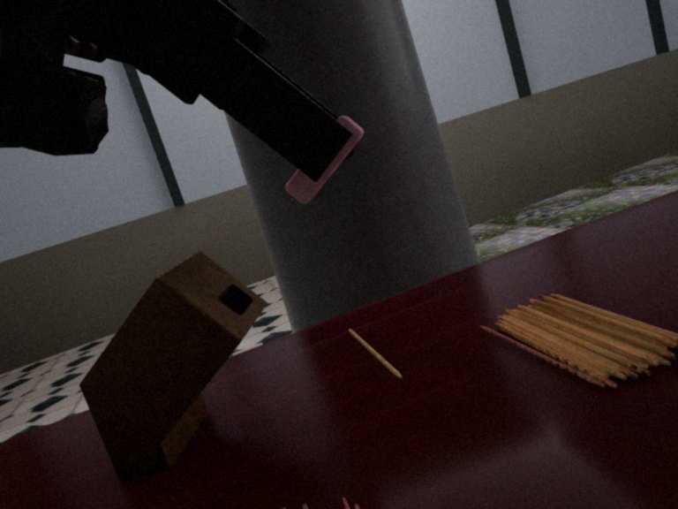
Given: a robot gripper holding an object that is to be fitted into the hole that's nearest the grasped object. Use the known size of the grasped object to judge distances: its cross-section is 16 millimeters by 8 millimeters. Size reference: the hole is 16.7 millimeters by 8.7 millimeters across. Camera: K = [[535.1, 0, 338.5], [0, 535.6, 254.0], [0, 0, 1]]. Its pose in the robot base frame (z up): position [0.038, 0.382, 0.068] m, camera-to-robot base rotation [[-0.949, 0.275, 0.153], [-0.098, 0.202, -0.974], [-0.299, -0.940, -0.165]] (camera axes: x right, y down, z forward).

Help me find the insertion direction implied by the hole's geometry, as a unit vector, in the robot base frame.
[0.82, 0.00, -0.57]

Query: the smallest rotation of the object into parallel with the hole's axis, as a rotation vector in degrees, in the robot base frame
[0, 1, 0]

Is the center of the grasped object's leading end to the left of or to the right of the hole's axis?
left

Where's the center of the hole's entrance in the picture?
[236, 299]

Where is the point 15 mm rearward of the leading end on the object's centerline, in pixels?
[329, 153]

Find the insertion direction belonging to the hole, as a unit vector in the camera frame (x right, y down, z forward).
[-0.61, 0.76, 0.22]

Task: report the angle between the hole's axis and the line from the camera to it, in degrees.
67

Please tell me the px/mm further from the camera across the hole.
1.3

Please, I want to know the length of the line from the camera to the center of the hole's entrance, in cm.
16.5 cm

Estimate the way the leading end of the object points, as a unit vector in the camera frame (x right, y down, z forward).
[-0.63, 0.74, 0.22]

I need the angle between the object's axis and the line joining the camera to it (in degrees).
79

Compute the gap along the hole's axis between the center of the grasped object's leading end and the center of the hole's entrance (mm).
36.6

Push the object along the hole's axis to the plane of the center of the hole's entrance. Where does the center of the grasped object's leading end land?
[225, 289]

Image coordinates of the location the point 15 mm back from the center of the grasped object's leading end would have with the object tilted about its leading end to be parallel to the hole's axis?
[329, 153]
